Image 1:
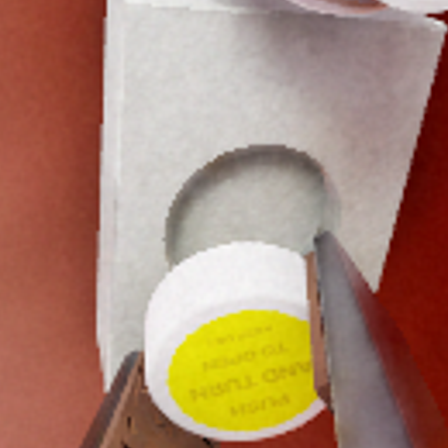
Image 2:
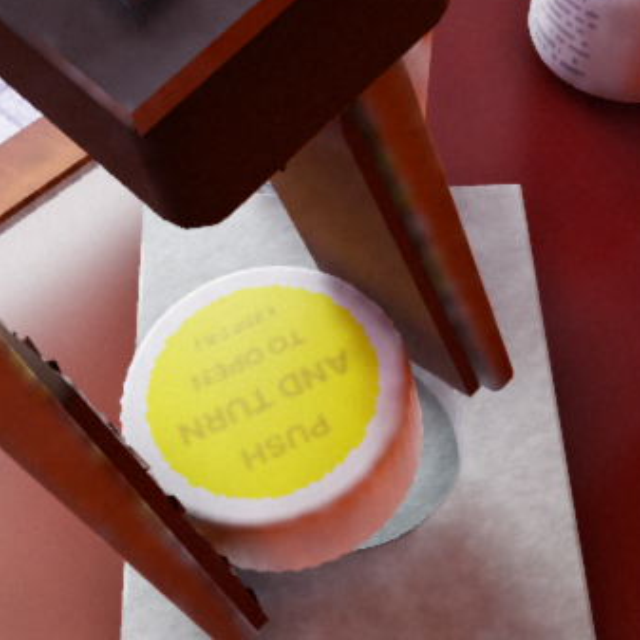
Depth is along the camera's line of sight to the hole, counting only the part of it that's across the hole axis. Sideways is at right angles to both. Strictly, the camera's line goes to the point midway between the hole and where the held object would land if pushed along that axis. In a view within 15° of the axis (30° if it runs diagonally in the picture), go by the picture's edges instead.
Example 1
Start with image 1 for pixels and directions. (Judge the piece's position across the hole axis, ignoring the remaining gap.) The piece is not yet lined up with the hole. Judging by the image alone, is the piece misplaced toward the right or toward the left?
Toward the left
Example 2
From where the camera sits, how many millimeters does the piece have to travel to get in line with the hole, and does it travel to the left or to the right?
11 mm, to the right
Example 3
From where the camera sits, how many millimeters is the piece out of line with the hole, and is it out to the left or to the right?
11 mm, to the left
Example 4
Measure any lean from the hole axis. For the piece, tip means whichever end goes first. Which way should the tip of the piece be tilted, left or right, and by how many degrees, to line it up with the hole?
Left, 10 degrees
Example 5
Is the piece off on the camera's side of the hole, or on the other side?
the other side
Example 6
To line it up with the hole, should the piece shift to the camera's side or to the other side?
the camera's side
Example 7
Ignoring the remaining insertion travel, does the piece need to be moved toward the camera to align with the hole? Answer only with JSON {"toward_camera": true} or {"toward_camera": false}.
{"toward_camera": true}
